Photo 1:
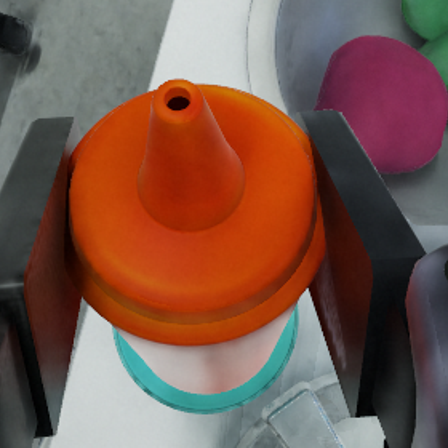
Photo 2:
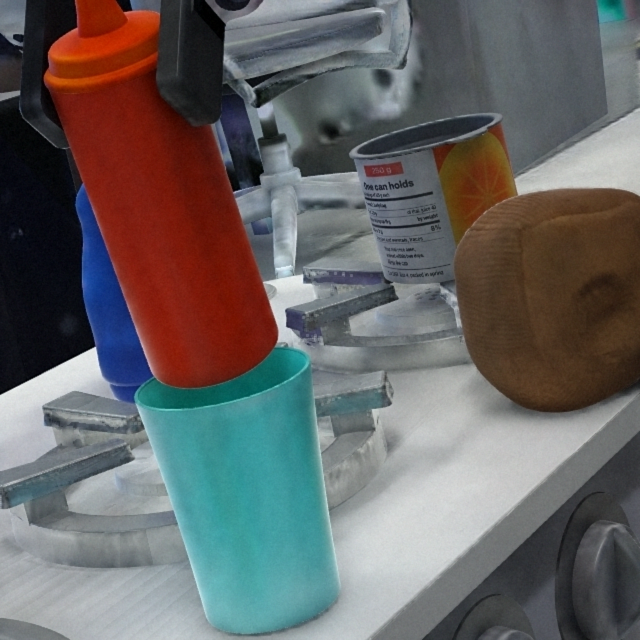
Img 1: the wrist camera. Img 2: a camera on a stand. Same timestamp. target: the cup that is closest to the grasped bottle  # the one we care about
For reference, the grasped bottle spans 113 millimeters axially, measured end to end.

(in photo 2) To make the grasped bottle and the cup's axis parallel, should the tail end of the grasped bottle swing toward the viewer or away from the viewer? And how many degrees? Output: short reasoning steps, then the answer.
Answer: If it were straight, the grasped bottle would be seen about 75° from end-on
It's seen about 60° from end-on
Its tail end leans 75 - 60 = 15° toward the viewer, so its leading end points away from the viewer
Final answer: Away, 15 deg
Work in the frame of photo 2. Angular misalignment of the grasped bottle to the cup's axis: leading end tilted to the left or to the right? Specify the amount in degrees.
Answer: Right, 6 deg
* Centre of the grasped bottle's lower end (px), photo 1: (207, 319)
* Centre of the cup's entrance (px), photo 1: (206, 316)
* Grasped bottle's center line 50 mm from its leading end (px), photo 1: (202, 269)
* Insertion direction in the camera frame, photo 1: [-0.06, 0.14, 0.99]
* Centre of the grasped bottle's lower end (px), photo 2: (215, 351)
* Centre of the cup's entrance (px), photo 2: (222, 376)
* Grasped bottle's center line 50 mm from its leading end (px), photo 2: (158, 188)
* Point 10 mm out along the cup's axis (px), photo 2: (214, 341)
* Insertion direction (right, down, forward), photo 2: [0.20, 0.94, 0.26]
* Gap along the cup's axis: 7.2 mm
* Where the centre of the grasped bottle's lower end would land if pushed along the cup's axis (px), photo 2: (221, 376)
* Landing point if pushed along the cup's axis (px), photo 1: (206, 316)
